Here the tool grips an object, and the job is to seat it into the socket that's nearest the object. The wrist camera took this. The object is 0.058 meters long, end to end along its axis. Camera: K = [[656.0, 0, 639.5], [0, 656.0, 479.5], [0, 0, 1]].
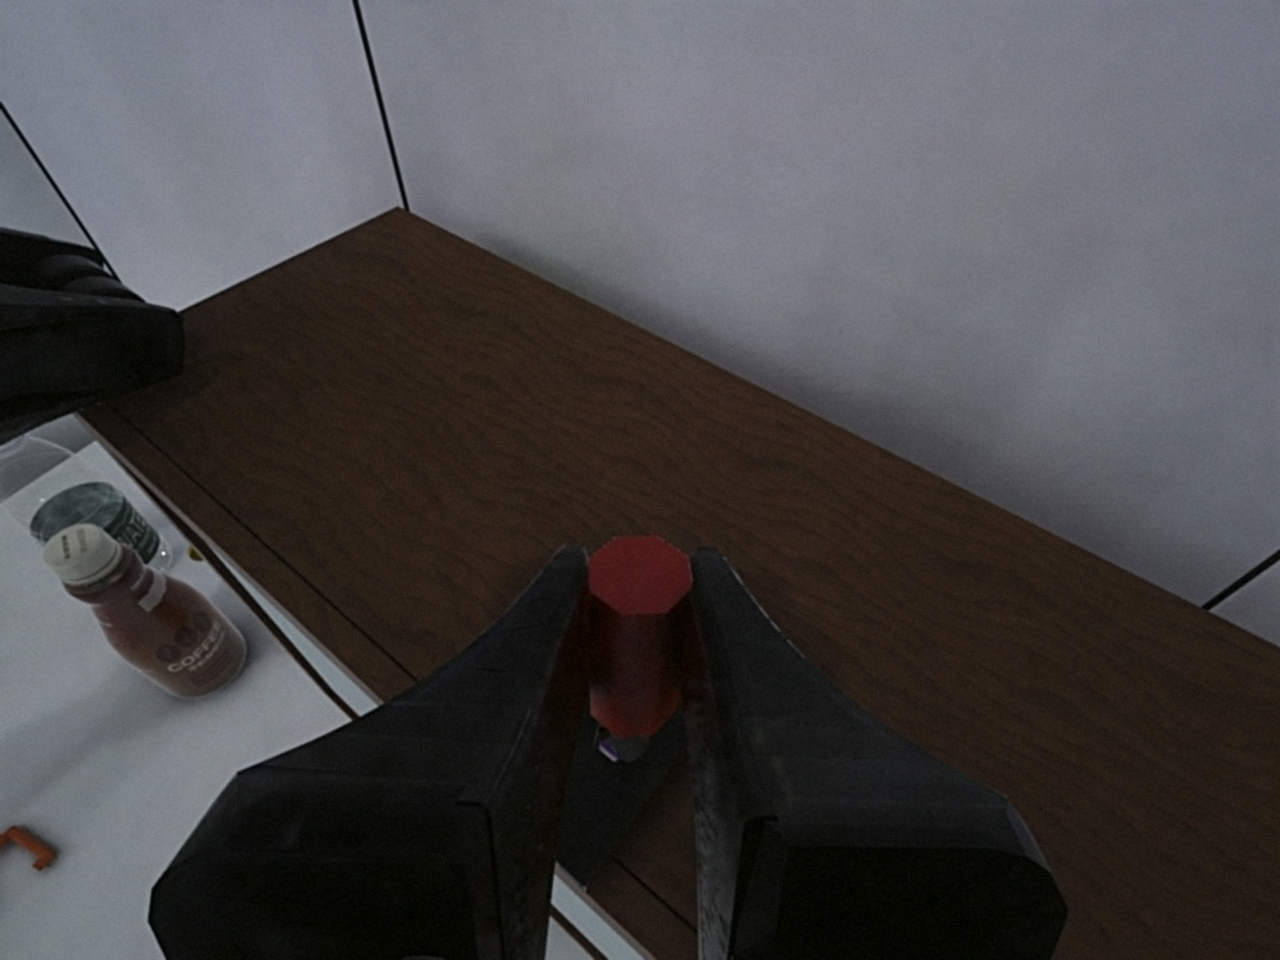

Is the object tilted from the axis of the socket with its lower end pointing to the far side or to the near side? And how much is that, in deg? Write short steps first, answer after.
Lower end at x=628, y=752
50 mm back along its center line: x=637, y=604
If it were straight, that would be at x=632, y=649
The difference has a component of 47.2 px to the far side
At about 5.76 px/mm, that's 47.2 / 5.76 = 8.2 mm
Its upper end leans asin(8.2 / 50) = 9° that way, so its lower end points to the near side
Answer: 9 deg to the near side

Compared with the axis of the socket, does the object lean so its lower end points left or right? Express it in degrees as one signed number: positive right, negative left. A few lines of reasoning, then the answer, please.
Lower end at x=628, y=752
50 mm back along its center line: x=637, y=604
If it were straight, that would be at x=632, y=649
The difference has a component of 5.2 px right
At about 6.31 px/mm, that's 5.2 / 6.31 = 0.8 mm
Its upper end leans asin(0.8 / 50) = 1° that way, so its lower end points left
Answer: -1

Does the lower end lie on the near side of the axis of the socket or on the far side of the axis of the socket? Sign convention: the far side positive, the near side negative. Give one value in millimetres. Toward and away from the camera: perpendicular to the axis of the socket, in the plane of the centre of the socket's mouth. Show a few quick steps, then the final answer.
Lower end at x=628, y=752, socket at x=617, y=735
Gap along the axis ≈ 3.7 mm
Pushed straight in, it lands at x=628, y=758
Its miss has a component of 22.3 px to the near side
Scale that way ≈ 4.69 px/mm
Offset = 22.3 / 4.69 = 4.8 mm
Answer: -4.8

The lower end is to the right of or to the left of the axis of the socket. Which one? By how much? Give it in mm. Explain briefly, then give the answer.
Lower end at x=628, y=752, socket at x=617, y=735
Gap along the axis ≈ 3.7 mm
Pushed straight in, it lands at x=628, y=758
Its miss has a component of 11.2 px right
Scale that way ≈ 4.56 px/mm
Offset = 11.2 / 4.56 = 2.5 mm
Answer: 2.5 mm right

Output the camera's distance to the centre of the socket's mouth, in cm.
15.6 cm

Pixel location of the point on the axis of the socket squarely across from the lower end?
x=617, y=729
